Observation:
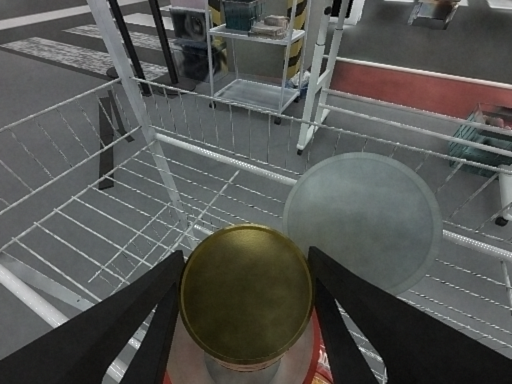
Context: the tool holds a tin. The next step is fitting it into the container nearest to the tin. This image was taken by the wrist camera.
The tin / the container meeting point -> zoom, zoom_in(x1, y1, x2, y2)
zoom_in(110, 124, 370, 384)
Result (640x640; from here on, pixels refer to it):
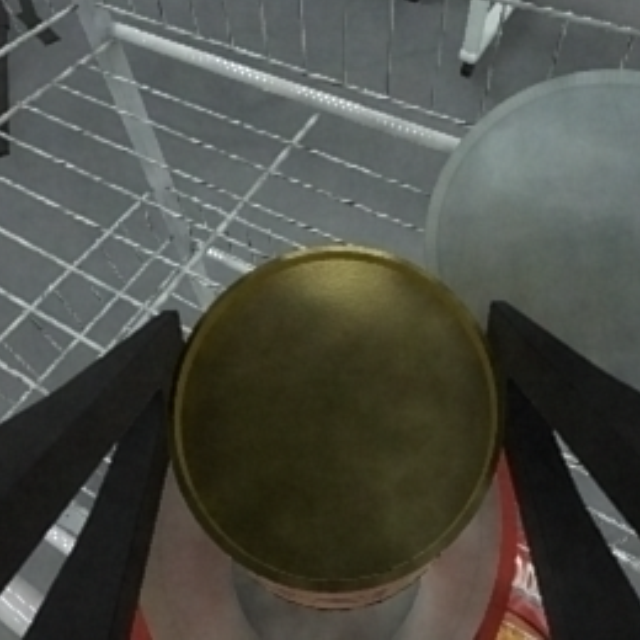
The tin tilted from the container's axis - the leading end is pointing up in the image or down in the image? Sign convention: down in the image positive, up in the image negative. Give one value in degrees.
0
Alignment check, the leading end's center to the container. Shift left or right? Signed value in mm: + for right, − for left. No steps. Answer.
-4.4
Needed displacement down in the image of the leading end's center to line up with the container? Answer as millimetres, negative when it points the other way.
+7.2
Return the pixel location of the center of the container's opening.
(319, 487)
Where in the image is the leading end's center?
(338, 447)
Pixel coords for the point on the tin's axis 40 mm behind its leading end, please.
(337, 384)
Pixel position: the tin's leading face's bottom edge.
(334, 611)
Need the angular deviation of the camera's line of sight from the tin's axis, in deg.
15°
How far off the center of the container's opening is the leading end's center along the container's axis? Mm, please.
Unclear from nearly end-on: about 1 to 18 mm. A look from the side would settle it.
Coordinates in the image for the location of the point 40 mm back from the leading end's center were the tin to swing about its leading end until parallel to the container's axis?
(333, 383)
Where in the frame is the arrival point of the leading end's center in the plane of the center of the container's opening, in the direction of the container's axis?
(338, 455)
